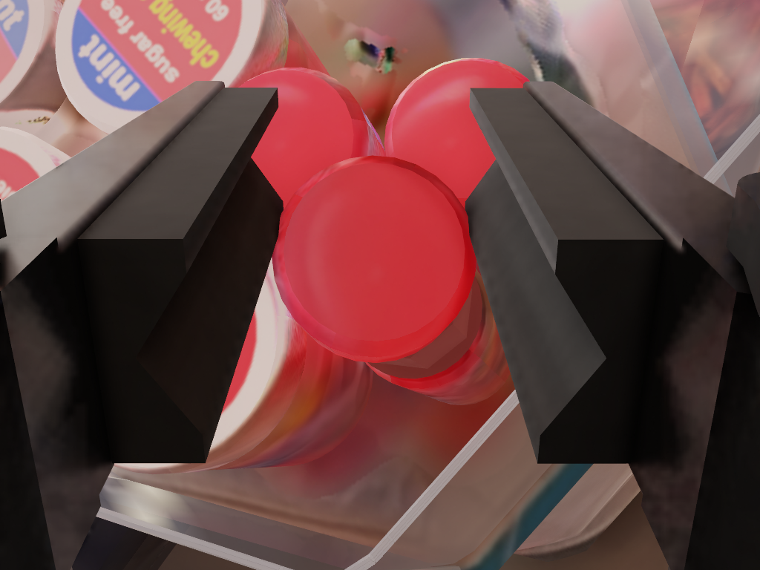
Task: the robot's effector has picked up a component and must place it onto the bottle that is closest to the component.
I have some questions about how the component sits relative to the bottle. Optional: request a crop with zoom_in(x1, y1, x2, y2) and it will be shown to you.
zoom_in(270, 150, 520, 400)
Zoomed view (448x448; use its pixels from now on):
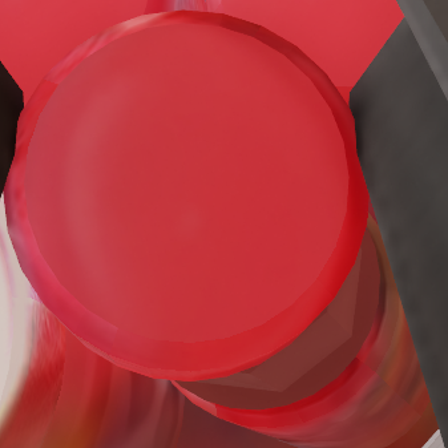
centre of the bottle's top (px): (217, 252)
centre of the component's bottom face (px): (186, 220)
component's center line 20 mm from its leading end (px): (186, 179)
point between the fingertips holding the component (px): (185, 10)
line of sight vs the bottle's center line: 17°
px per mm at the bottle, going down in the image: 10.4
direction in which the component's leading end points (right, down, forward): [-0.01, 0.14, 0.99]
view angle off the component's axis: 9°
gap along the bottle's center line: 6.9 mm

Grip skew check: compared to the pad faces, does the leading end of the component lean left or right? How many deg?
0°

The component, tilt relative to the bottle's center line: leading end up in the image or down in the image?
up

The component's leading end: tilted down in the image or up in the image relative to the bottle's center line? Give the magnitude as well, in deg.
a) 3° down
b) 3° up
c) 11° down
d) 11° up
b

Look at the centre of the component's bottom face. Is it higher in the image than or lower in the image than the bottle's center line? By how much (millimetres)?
higher, 1.7 mm

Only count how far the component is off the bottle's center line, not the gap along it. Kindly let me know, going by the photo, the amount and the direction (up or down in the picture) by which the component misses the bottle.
Up, 1.7 mm

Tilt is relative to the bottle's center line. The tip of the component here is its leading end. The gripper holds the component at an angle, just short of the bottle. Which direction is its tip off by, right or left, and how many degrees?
Left, 14 degrees
